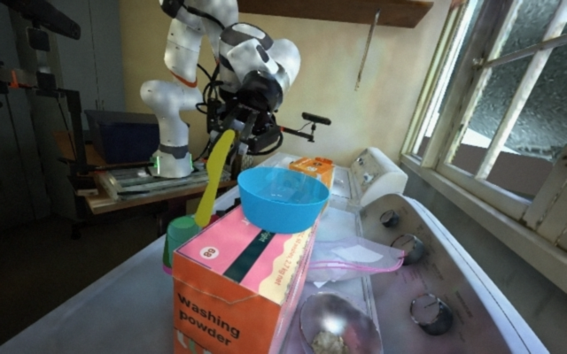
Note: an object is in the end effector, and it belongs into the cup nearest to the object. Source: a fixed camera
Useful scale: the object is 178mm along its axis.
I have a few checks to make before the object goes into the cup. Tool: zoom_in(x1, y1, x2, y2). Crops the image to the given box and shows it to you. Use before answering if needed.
zoom_in(150, 140, 280, 270)
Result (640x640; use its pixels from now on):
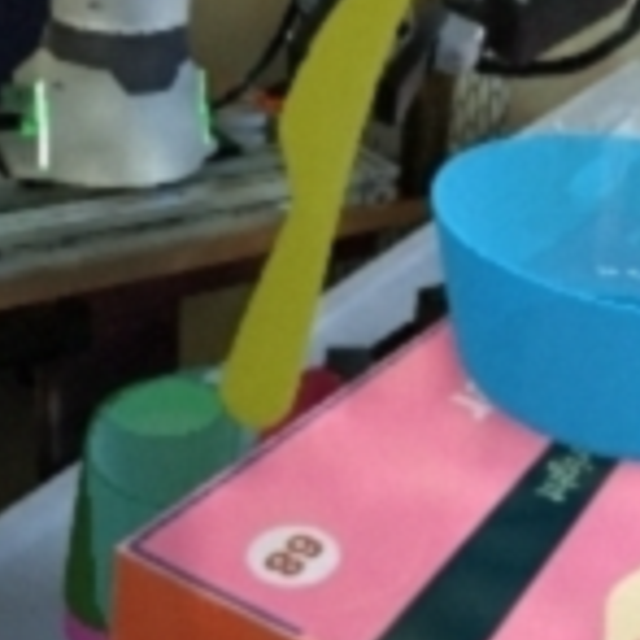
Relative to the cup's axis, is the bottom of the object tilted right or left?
Left
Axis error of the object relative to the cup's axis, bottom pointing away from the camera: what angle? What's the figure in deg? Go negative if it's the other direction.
8
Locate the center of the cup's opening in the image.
[228, 432]
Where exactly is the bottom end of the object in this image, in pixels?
[252, 427]
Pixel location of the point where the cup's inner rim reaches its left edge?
[92, 436]
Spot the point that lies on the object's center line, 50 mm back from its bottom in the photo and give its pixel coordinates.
[284, 311]
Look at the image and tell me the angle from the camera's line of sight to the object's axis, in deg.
49°
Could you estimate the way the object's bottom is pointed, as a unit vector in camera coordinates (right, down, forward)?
[-0.36, 0.85, 0.38]
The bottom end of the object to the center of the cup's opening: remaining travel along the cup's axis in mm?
2 mm
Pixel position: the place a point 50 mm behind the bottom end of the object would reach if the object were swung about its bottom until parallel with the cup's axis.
[259, 298]
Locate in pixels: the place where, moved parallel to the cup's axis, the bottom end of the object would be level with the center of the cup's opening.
[251, 432]
